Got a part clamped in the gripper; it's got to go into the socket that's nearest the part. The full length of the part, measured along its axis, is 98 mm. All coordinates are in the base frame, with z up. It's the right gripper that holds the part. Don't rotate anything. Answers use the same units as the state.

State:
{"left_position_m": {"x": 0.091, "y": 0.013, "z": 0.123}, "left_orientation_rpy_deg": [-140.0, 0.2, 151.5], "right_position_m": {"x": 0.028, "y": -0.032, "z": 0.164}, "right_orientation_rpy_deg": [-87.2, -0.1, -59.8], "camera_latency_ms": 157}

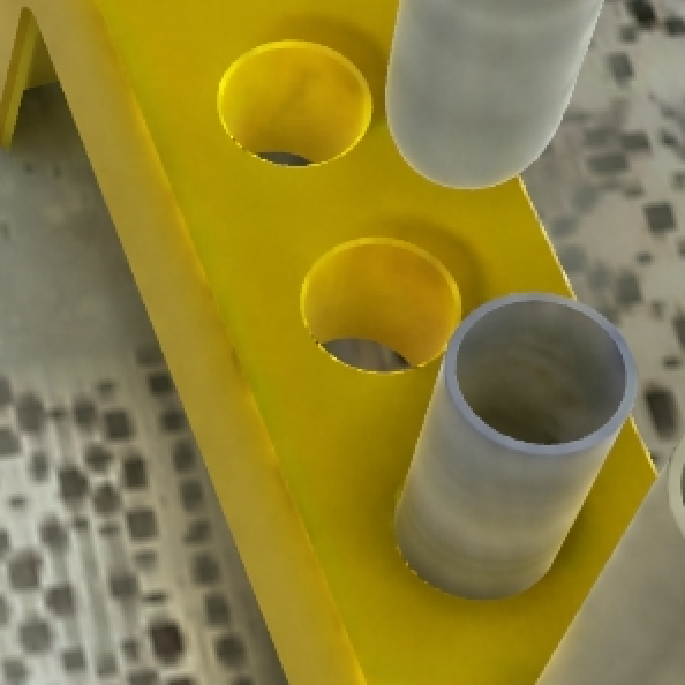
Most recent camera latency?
157 ms
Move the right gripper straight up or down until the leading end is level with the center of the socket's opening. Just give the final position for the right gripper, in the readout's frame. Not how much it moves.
{"x": 0.028, "y": -0.032, "z": 0.136}
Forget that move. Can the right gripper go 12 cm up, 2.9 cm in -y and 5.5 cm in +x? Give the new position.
{"x": 0.083, "y": -0.061, "z": 0.284}
